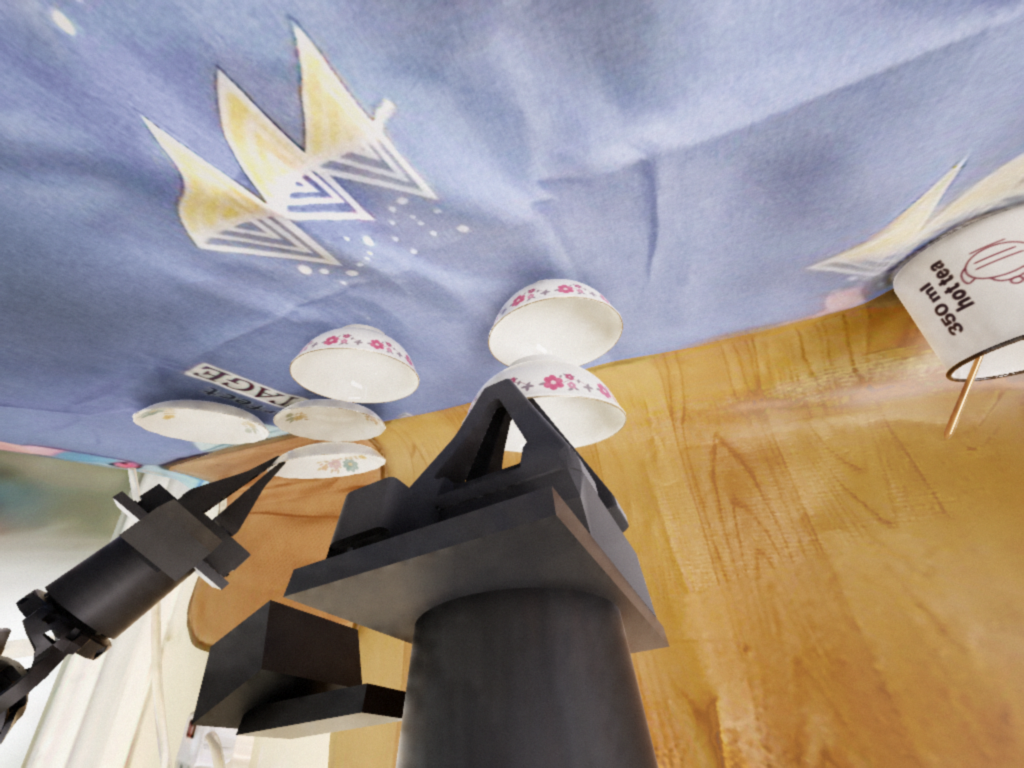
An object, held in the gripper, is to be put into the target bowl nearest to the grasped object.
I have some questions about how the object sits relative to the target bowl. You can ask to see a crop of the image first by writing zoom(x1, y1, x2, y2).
zoom(380, 180, 680, 480)
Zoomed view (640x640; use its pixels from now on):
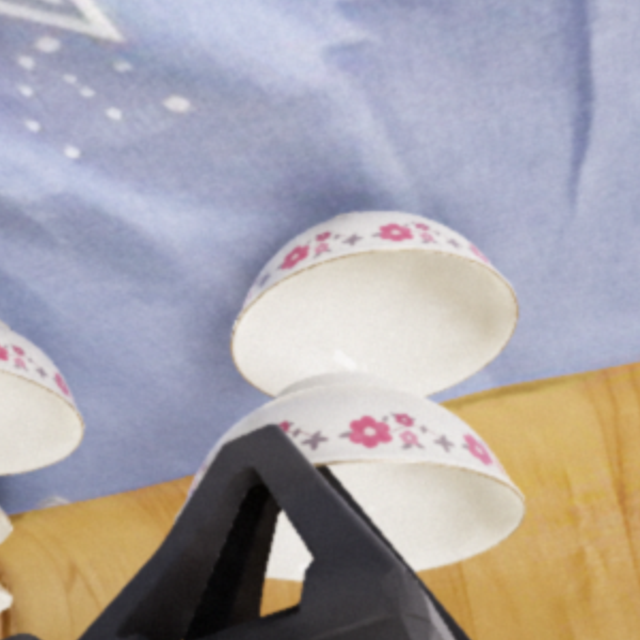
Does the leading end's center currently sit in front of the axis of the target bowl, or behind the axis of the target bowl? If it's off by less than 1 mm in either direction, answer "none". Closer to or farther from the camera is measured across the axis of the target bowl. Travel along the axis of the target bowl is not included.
in front
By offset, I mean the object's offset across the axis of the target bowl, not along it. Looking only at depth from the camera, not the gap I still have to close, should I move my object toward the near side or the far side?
Toward the far side.
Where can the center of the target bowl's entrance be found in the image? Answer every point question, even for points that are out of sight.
(372, 342)
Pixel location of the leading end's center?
(337, 406)
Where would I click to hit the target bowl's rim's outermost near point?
(365, 255)
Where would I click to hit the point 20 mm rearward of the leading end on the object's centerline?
(342, 470)
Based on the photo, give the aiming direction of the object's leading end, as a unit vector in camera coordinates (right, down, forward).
[-0.03, -0.89, 0.45]
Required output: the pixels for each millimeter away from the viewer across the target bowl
1.7
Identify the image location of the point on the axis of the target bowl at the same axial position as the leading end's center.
(384, 426)
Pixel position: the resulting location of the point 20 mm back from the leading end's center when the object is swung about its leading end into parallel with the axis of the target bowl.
(345, 470)
